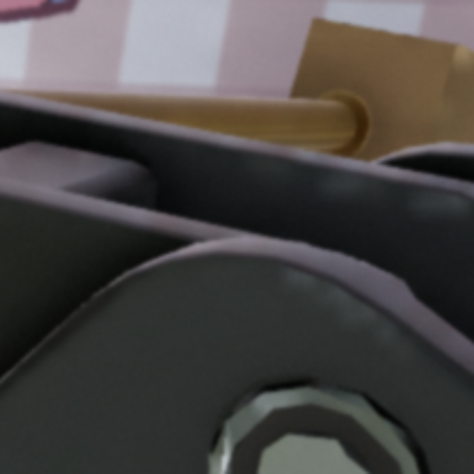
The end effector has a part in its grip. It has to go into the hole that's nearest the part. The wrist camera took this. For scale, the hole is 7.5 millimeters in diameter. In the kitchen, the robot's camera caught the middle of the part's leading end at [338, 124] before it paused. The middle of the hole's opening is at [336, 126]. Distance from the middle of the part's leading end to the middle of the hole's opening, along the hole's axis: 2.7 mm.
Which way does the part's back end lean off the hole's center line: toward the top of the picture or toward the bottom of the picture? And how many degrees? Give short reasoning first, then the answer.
Leading end at [338, 124]
20 mm back along its center line: [246, 123]
If it were straight, that would be at [238, 79]
The difference has a component of 36.8 px toward the bottom of the picture
At about 9.72 px/mm, that's 36.8 / 9.72 = 3.8 mm
Its back end leans asin(3.8 / 20) = 11° that way, so its leading end points toward the top of the picture
Final answer: 11 deg down
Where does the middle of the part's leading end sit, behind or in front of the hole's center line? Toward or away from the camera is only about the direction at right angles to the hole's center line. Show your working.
Leading end at [338, 124], hole at [336, 126]
Gap along the axis ≈ 2.7 mm
Pushed straight in, it lands at [351, 130]
Its miss has a component of 14.7 px toward the viewer
Scale that way ≈ 8.15 px/mm
Offset = 14.7 / 8.15 = 1.8 mm
Final answer: in front
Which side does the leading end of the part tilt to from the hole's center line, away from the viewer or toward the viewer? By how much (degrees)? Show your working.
Leading end at [338, 124]
20 mm back along its center line: [246, 123]
If it were straight, that would be at [238, 79]
The difference has a component of 22.8 px toward the viewer
At about 8.36 px/mm, that's 22.8 / 8.36 = 2.7 mm
Its back end leans asin(2.7 / 20) = 8° that way, so its leading end points away from the viewer
Final answer: 8 deg away
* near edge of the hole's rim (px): [365, 139]
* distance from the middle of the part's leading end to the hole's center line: 1.8 mm
